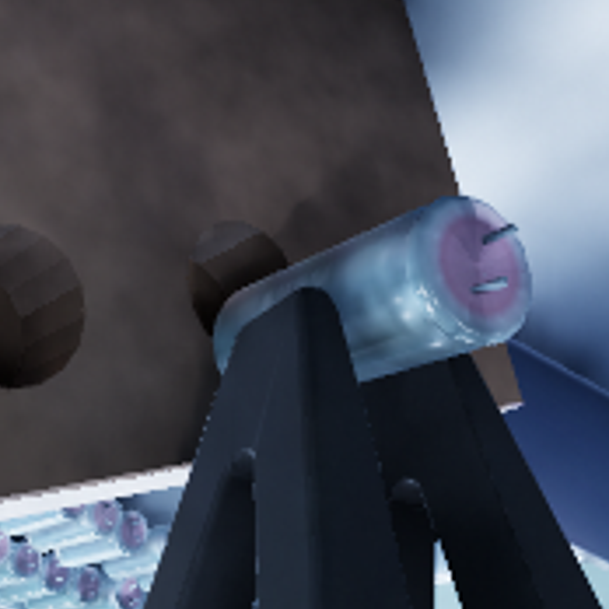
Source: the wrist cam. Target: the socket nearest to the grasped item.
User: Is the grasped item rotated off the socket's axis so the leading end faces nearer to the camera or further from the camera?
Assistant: Further
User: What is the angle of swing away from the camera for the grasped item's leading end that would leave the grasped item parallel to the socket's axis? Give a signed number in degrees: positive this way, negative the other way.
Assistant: -10.0
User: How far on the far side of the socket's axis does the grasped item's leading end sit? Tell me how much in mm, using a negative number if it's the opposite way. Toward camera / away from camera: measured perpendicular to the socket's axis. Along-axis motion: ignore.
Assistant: -4.4
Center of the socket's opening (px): [245, 288]
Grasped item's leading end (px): [260, 346]
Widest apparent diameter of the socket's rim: 145 px
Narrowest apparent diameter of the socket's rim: 106 px
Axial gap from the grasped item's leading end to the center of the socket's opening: 3.8 mm
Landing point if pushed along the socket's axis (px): [241, 354]
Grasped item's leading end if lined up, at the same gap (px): [264, 279]
